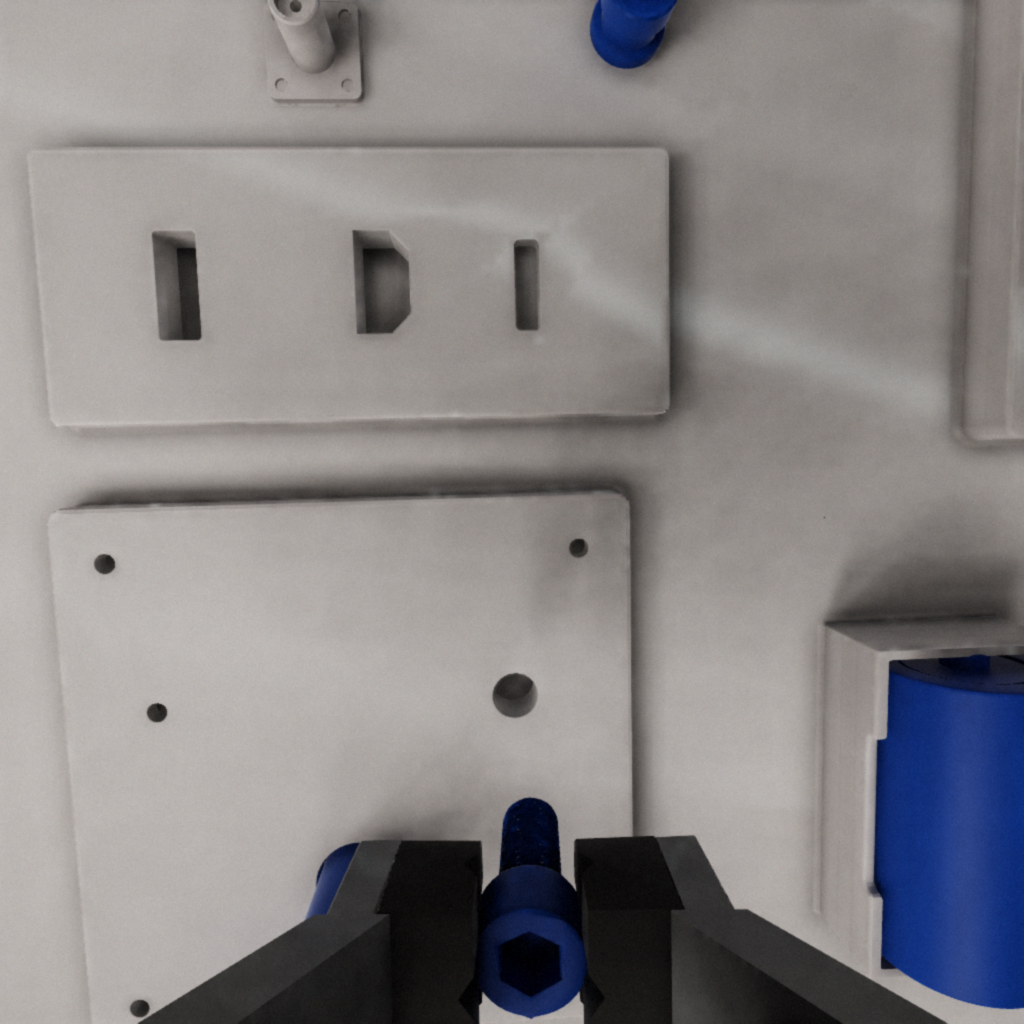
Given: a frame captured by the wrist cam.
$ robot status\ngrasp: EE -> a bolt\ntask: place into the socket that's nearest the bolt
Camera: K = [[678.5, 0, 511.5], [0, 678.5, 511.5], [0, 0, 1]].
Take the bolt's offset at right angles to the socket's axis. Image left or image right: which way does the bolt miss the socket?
Image left

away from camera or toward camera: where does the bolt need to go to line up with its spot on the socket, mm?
toward camera, 6.3 mm

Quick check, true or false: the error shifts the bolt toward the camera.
False

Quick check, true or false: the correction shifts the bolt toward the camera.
True

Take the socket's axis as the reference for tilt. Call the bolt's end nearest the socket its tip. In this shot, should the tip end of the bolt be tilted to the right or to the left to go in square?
It should be tilted to the left.

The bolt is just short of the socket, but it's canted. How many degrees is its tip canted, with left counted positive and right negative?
-5°
